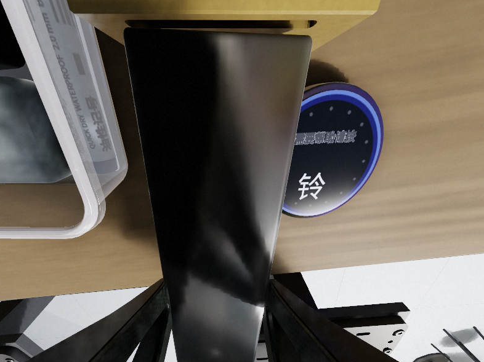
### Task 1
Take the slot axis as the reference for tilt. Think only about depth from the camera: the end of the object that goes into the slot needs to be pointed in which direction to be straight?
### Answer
Toward the camera
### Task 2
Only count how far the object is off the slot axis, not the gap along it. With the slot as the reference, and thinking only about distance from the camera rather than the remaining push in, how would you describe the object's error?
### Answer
Closer to the camera than the target
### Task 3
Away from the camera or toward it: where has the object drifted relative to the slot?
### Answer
Toward it
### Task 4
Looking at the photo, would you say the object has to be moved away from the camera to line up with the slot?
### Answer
Yes
